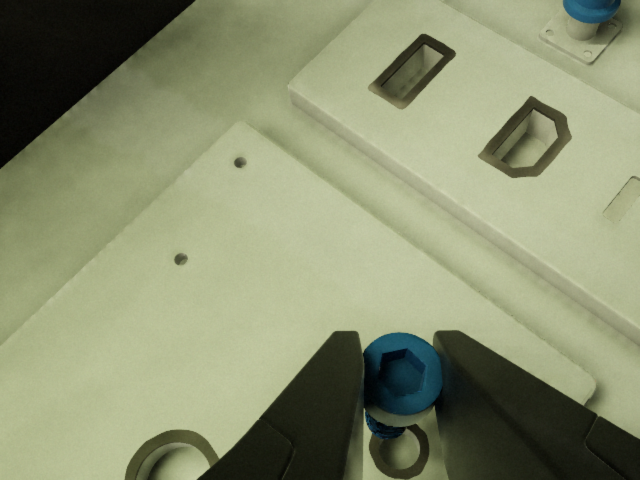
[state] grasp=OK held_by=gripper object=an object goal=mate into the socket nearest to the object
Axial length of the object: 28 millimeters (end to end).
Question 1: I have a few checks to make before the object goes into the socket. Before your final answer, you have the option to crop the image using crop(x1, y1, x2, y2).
crop(330, 340, 470, 480)
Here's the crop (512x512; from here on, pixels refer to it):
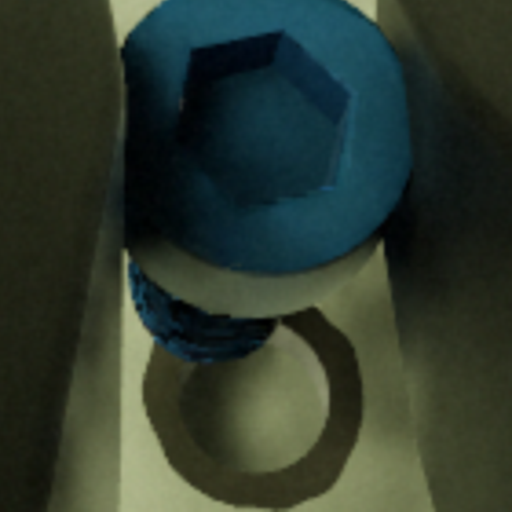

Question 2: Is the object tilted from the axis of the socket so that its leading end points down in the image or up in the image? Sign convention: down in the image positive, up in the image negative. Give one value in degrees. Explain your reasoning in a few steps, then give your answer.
Leading end at (208,281)
20 mm back along its center line: (244,172)
If it were straight, that would be at (207,201)
The difference has a component of 29.3 px up in the image
At about 22.89 px/mm, that's 29.3 / 22.89 = 1.3 mm
Its rear end leans asin(1.3 / 20) = 4° that way, so its leading end points down in the image
=> 4

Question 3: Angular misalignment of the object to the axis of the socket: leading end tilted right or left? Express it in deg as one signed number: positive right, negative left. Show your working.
Leading end at (208,281)
20 mm back along its center line: (244,172)
If it were straight, that would be at (207,201)
The difference has a component of 38.0 px right
At about 22.9 px/mm, that's 38.0 / 22.9 = 1.7 mm
Its rear end leans asin(1.7 / 20) = 5° that way, so its leading end points left
=> -5

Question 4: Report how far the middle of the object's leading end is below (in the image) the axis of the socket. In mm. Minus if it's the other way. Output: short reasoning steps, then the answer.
Leading end at (208,281), socket at (253,393)
Gap along the axis ≈ 20.6 mm
Pushed straight in, it lands at (208,342)
Its miss has a component of 52.1 px up in the image
Scale that way ≈ 17.7 px/mm
Offset = 52.1 / 17.7 = 2.9 mm
=> -2.9

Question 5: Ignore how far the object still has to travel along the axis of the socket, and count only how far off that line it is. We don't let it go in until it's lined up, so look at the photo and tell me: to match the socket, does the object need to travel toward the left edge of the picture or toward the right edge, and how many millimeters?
Toward the right edge, 2.5 mm
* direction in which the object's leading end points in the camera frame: [0.01, 0.47, 0.88]
